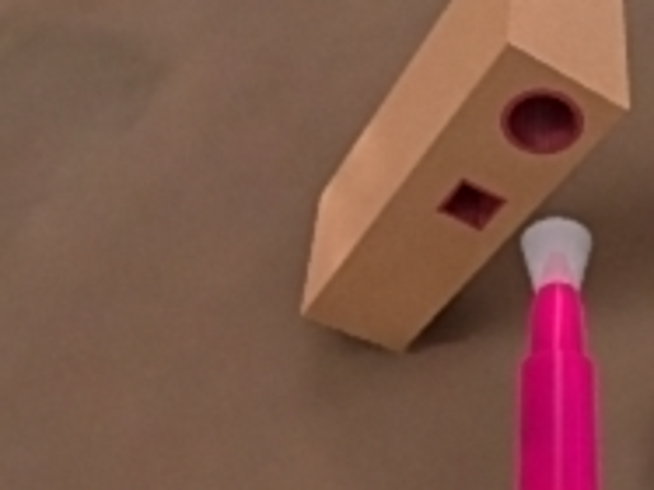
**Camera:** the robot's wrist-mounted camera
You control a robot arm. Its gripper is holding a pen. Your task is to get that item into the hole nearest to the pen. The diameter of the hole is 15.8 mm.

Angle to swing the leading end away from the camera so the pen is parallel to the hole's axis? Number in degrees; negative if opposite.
1
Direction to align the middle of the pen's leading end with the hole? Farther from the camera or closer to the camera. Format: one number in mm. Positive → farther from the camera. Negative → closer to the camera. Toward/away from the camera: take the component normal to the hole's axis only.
-1.6
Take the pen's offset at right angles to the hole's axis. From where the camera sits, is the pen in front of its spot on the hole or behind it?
behind
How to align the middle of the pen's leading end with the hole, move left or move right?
left
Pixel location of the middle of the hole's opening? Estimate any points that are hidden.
(542, 122)
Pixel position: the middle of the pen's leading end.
(556, 235)
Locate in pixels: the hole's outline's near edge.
(542, 95)
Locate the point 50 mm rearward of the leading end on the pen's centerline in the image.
(557, 436)
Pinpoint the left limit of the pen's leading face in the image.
(523, 235)
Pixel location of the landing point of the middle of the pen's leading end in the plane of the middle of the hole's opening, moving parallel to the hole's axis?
(556, 128)
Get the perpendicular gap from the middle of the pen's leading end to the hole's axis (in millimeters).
3.6 mm
